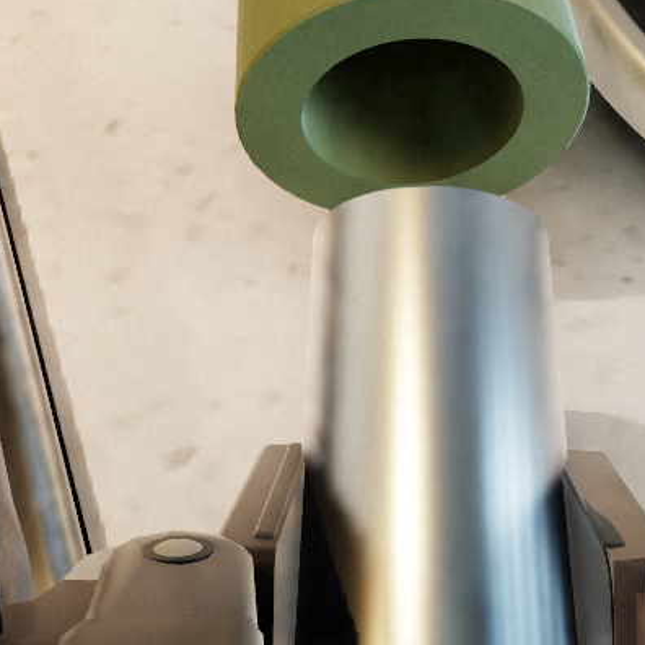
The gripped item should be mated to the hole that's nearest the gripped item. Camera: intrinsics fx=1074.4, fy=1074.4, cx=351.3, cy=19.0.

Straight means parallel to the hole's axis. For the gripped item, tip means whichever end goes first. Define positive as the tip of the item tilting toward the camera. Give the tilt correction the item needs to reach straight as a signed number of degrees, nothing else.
-8
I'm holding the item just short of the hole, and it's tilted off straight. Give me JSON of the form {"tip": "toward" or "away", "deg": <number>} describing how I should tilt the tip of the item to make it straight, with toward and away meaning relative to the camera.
{"tip": "away", "deg": 8}
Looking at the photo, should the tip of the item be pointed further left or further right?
It should be pointed further left.
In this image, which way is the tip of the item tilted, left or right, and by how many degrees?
Right, 6 degrees
